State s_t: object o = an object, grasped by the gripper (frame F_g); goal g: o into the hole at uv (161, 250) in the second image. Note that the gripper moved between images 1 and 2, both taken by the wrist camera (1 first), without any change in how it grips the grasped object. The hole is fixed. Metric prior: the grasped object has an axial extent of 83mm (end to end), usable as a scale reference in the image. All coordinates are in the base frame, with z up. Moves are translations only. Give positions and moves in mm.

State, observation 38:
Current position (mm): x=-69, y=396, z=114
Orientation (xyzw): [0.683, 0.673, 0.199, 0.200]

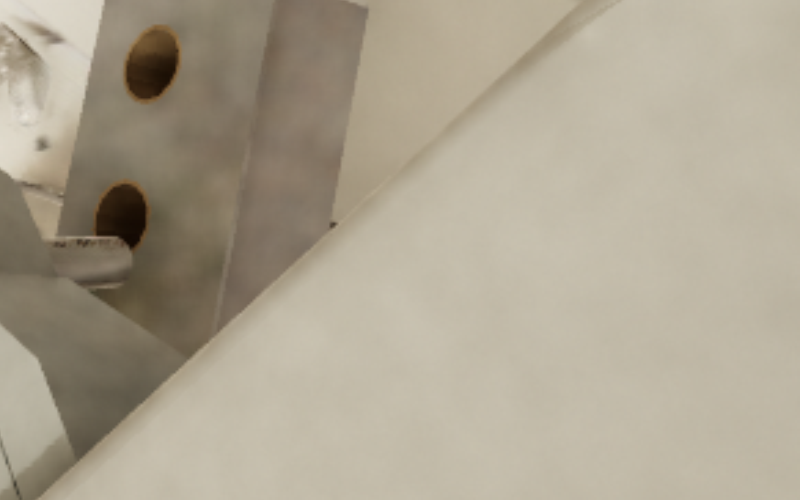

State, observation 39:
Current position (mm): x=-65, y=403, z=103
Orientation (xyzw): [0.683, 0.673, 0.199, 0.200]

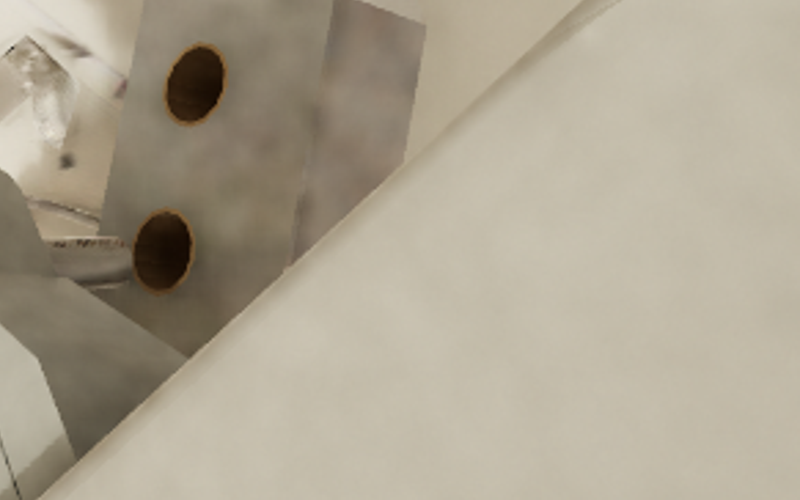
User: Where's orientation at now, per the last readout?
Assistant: [0.683, 0.673, 0.199, 0.200]

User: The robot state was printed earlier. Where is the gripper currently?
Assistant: x=-65, y=403, z=103

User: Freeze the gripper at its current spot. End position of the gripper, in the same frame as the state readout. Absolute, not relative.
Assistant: x=-65, y=403, z=103

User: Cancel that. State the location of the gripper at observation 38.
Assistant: x=-69, y=396, z=114
